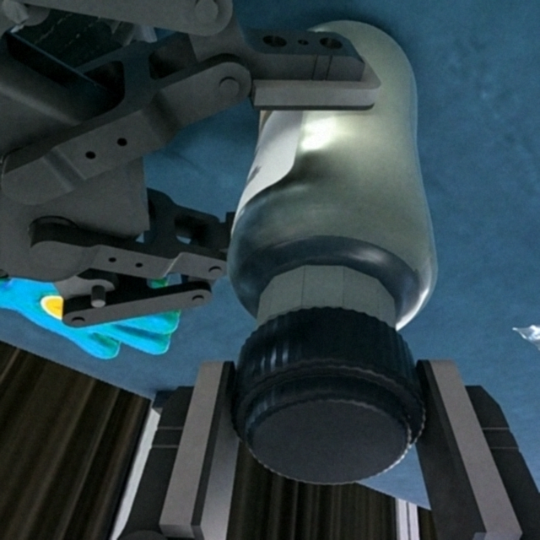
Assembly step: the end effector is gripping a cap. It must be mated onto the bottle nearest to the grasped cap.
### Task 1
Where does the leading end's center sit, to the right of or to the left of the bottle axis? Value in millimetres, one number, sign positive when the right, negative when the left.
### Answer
0
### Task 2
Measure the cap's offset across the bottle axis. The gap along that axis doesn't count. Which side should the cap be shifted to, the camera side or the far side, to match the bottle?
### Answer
The far side, 2 mm.
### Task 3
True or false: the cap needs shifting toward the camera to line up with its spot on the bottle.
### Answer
False
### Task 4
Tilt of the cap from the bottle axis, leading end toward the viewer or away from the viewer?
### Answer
Away
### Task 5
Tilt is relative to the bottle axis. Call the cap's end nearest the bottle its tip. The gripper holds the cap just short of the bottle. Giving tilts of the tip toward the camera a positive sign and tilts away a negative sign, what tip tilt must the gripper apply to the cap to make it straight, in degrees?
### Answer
+12°
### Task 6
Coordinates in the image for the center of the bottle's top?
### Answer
[324, 346]
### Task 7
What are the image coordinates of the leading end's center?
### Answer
[323, 368]
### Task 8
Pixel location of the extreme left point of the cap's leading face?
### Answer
[237, 368]
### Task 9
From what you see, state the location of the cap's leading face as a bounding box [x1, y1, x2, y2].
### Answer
[237, 304, 412, 420]
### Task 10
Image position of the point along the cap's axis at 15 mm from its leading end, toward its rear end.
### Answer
[326, 424]
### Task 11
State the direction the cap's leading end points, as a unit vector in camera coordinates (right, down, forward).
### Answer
[0.05, -0.61, 0.79]
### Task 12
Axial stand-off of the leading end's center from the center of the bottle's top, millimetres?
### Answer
7 mm
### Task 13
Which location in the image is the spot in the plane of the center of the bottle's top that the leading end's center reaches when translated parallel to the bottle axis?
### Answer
[324, 343]
